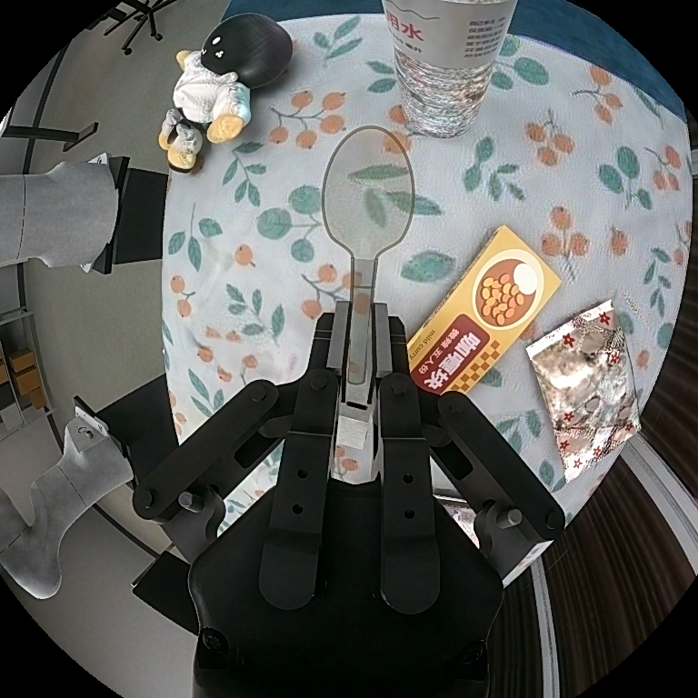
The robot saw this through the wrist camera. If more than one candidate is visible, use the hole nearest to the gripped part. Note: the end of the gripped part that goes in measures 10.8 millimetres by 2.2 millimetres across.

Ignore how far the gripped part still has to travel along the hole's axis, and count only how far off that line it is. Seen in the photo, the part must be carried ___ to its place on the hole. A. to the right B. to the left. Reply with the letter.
A

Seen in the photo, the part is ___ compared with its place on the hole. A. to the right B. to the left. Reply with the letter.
B

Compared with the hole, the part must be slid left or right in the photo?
Right

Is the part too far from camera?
Yes

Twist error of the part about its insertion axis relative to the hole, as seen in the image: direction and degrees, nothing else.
counterclockwise 13°

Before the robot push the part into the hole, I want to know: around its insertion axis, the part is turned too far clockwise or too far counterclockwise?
Too far counterclockwise

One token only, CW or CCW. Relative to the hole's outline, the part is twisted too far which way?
CCW
